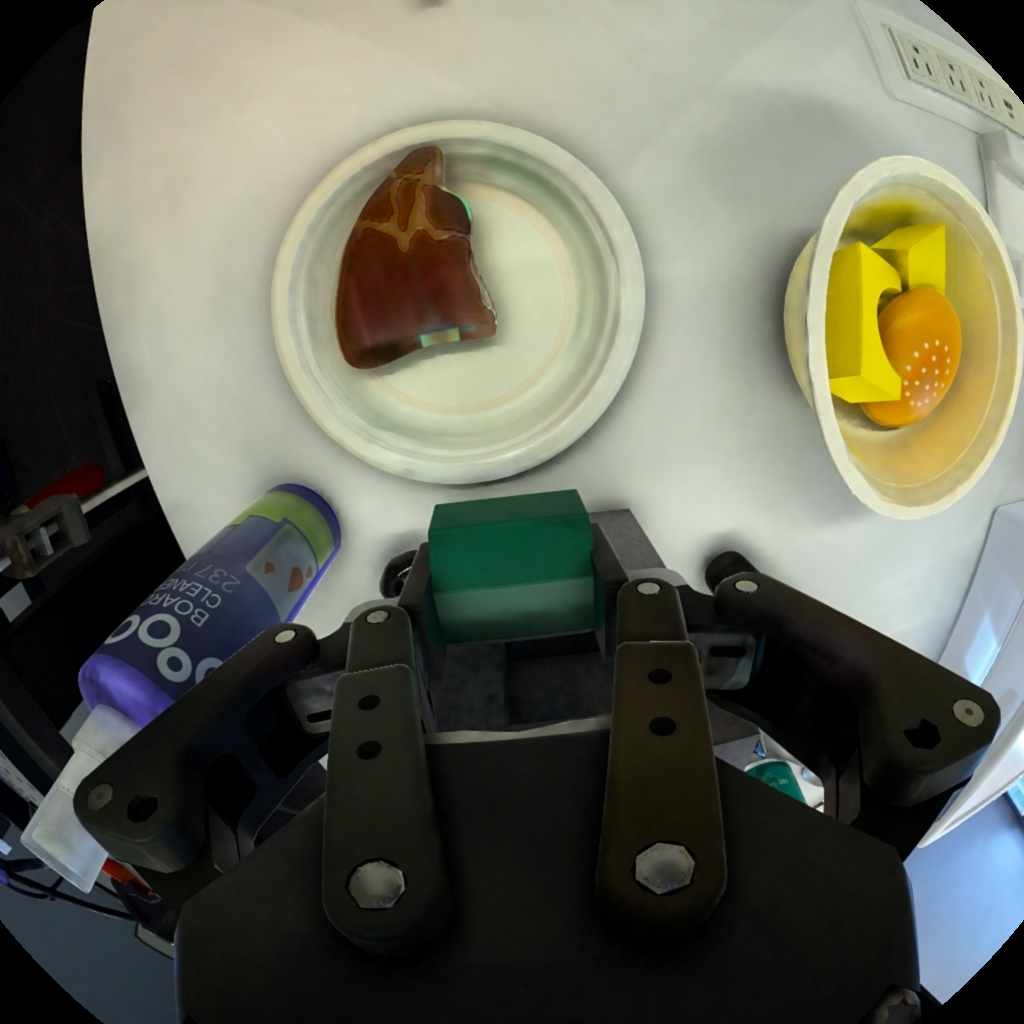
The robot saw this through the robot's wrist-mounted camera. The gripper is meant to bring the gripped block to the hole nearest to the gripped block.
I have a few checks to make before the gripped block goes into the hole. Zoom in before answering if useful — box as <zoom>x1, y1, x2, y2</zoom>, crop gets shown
<zoom>380, 420, 870, 910</zoom>
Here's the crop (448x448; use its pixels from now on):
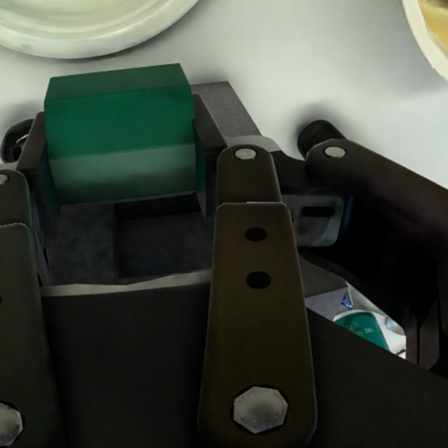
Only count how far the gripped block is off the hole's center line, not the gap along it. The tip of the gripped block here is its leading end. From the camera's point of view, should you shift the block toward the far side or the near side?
The near side
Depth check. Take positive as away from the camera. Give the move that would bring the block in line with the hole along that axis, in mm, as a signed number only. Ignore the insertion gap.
-14.9
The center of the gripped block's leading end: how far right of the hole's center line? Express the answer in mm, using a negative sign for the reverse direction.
-15.1
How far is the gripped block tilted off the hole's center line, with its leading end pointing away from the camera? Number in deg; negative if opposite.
1
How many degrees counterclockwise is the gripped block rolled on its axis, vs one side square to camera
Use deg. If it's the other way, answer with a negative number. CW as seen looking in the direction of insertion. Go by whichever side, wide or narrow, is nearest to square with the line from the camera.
-1
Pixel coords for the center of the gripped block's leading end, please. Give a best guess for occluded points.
(128, 185)
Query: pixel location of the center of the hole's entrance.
(178, 222)
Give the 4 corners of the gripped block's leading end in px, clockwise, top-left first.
(69, 174), (183, 162), (193, 196), (66, 210)
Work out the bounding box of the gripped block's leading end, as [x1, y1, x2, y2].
[66, 162, 193, 210]
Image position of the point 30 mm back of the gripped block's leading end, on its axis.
(118, 106)
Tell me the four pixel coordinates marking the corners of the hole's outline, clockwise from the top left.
(111, 190), (228, 176), (261, 259), (113, 279)
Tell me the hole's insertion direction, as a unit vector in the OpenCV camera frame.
[0.10, 0.91, 0.41]
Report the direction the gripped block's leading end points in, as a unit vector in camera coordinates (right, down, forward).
[0.10, 0.90, 0.42]
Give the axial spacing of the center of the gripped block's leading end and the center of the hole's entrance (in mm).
4.4 mm
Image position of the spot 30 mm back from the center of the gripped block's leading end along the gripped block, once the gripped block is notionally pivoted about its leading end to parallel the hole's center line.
(118, 105)
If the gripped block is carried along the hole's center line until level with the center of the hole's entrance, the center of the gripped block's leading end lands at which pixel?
(129, 196)
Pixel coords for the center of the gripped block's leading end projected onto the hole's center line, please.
(178, 212)
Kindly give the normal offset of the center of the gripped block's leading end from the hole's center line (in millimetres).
21.3 mm
